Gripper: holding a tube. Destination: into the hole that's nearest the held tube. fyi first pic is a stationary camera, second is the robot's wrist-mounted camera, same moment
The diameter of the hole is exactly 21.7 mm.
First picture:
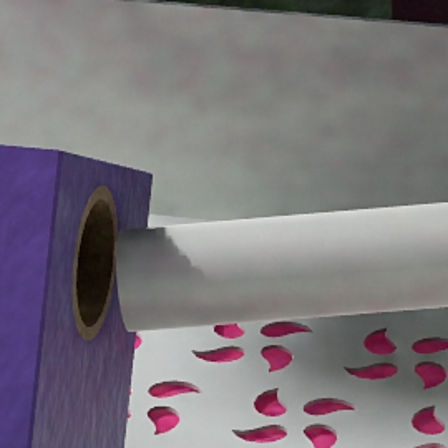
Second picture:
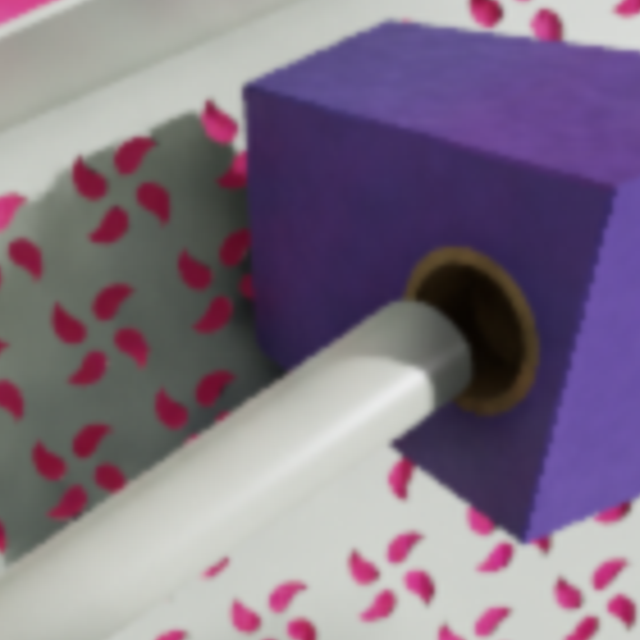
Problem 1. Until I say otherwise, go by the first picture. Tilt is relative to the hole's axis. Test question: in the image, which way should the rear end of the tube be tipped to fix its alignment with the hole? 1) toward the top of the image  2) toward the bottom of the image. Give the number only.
2
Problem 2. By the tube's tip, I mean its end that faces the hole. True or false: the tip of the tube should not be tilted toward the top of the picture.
False
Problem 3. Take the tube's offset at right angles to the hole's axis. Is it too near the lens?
No
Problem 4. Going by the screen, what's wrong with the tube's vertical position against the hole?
It's low
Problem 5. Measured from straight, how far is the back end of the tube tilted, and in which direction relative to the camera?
6.2°, away from the camera
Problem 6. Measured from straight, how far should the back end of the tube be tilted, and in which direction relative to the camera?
6.2°, toward the camera
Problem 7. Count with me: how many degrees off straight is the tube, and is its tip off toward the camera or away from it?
6.2 degrees, toward the camera.
